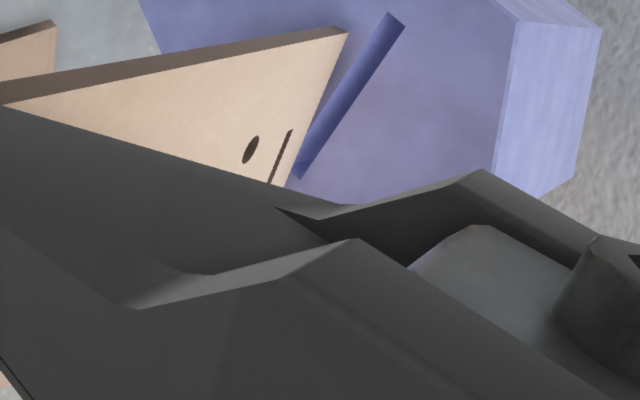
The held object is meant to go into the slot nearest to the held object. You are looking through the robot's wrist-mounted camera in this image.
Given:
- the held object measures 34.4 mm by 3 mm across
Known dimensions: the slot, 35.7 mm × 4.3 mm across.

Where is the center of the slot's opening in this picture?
[341, 100]
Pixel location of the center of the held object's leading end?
[305, 114]
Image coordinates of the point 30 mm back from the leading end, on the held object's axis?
[236, 147]
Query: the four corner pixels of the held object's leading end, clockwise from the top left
[334, 25], [348, 32], [279, 196], [266, 189]
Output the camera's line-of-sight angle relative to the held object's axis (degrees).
22 deg
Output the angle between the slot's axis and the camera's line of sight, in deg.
30 deg
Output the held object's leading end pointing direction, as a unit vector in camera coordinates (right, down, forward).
[0.33, -0.27, 0.91]
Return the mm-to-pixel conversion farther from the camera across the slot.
4.8
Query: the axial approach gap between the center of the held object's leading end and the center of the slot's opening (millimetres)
1.0 mm
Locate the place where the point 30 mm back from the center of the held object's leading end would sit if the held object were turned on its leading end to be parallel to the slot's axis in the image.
[200, 129]
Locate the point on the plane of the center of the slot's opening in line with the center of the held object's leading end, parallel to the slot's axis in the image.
[308, 114]
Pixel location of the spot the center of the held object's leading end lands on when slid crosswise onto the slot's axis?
[338, 101]
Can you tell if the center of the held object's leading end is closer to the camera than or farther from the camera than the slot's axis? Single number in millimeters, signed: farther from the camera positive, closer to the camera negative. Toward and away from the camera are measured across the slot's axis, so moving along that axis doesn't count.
7.4
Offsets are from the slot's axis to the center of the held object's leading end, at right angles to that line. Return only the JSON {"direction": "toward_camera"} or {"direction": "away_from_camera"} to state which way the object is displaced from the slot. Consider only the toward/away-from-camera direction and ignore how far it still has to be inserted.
{"direction": "away_from_camera"}
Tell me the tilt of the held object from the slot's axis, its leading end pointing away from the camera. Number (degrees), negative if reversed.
11
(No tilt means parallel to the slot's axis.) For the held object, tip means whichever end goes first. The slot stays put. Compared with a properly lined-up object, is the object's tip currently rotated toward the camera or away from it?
The tip is rotated 11° away from the camera.
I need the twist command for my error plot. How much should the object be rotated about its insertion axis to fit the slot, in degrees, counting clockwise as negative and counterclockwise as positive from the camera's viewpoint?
-12°
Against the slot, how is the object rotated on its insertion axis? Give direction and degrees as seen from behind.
Anticlockwise 12°
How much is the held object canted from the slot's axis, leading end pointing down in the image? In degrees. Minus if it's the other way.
-6
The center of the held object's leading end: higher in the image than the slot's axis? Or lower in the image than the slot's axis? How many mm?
lower, 1.7 mm
